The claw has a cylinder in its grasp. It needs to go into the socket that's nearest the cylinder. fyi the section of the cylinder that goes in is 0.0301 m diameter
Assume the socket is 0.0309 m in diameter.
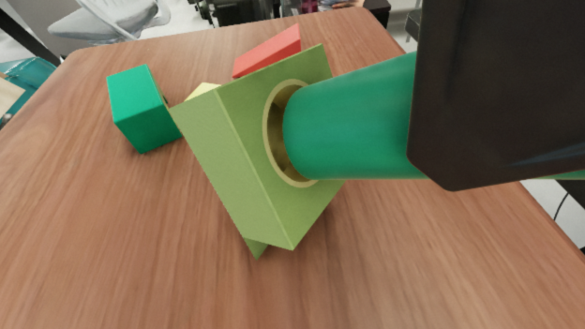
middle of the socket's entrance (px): (302,134)
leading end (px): (312,134)
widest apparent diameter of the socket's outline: 98 px
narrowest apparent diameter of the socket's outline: 61 px
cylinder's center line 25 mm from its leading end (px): (390,123)
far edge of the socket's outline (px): (328,130)
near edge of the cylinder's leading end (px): (281,138)
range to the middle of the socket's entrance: 8.1 cm
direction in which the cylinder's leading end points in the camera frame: [-0.74, 0.02, 0.67]
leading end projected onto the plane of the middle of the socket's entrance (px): (308,134)
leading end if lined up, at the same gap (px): (306,133)
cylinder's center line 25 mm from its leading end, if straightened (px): (390,123)

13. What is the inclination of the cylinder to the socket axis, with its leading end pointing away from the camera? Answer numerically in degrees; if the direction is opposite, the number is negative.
-1

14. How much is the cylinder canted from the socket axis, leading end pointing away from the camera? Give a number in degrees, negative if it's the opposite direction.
-1

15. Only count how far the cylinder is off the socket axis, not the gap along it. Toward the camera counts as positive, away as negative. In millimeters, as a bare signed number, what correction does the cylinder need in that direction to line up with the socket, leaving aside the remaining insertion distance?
3

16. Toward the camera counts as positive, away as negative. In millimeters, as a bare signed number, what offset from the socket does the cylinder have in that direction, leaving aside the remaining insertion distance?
-3
